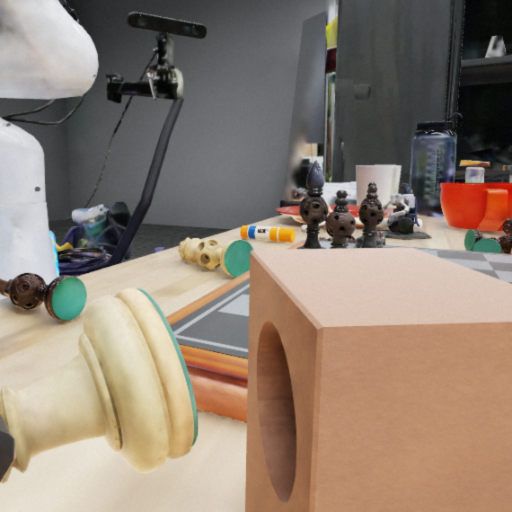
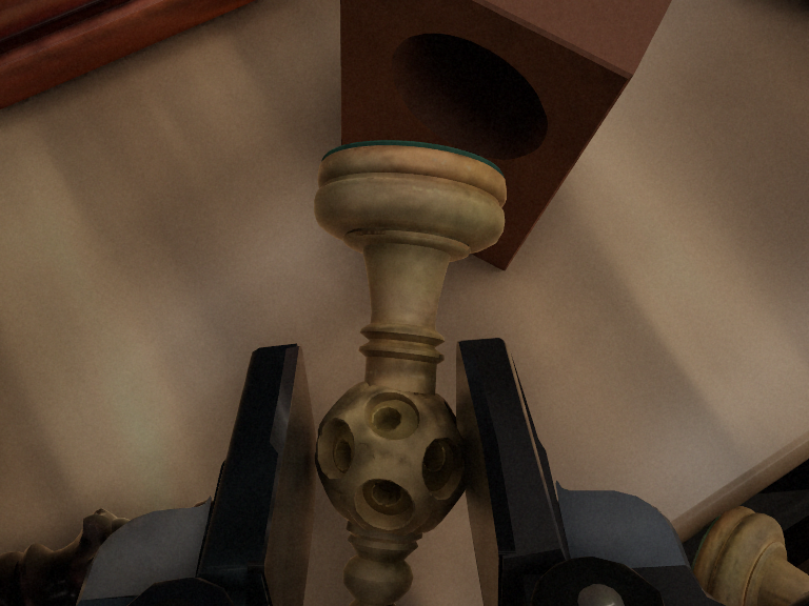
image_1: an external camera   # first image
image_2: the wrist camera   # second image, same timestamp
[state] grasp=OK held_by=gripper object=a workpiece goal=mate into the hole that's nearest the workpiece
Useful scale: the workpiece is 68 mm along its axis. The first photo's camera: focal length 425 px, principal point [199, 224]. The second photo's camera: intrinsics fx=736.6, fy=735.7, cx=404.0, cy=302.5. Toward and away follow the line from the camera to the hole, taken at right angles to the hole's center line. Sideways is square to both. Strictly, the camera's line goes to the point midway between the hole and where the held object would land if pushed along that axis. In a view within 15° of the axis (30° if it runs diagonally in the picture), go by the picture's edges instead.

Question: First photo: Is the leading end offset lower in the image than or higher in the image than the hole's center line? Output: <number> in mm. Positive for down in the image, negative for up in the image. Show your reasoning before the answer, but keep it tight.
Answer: Leading end at [162, 365], hole at [272, 405]
Gap along the axis ≈ 19.7 mm
Pushed straight in, it lands at [273, 361]
Its miss has a component of 43.8 px up in the image
Scale that way ≈ 5.99 px/mm
Offset = 43.8 / 5.99 = 7.3 mm
Final answer: -7.3
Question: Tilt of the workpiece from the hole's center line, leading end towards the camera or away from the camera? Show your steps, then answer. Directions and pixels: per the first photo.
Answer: If it were straight, the workpiece would be seen about 91° from end-on
It's seen about 74° from end-on
Its rear end leans 91 - 74 = 17° towards the camera, so its leading end points away from the camera
Final answer: Away
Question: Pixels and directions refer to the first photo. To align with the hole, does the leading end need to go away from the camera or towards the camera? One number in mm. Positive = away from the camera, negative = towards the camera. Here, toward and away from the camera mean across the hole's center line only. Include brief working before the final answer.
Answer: The first photo: leading end at [162, 365], hole at [272, 405]
The second photo: leading end at [412, 171], hole at [466, 101]
Let g be the gap along the axis, d the offset away from the first photo's camera, and s the offset downward in the first photo
s ≈ -7.3 mm
In the first photo it looks 18.3 mm out along the axis: 0.98 g + 0.22 d + 0.01 s = 18.3
In the second photo it looks -1.5 mm across the axis (right is positive): -0.79 d + 0.61 s = -1.5
Solving: g = 19.6 mm, d = -3.7 mm
Final answer: 3.7
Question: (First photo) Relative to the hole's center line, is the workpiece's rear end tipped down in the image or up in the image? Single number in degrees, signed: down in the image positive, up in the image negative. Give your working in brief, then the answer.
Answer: Leading end at [162, 365]
20 mm back along its center line: [44, 414]
If it were straight, that would be at [45, 369]
The difference has a component of 45.4 px down in the image
At about 6.62 px/mm, that's 45.4 / 6.62 = 6.9 mm
Its rear end leans asin(6.9 / 20) = 20° that way, so its leading end points up in the image
Final answer: 20
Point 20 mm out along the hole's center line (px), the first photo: [161, 409]
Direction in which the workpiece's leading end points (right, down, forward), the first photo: [0.87, -0.23, 0.44]
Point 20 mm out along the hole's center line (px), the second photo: [409, 197]
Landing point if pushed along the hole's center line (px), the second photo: [472, 71]
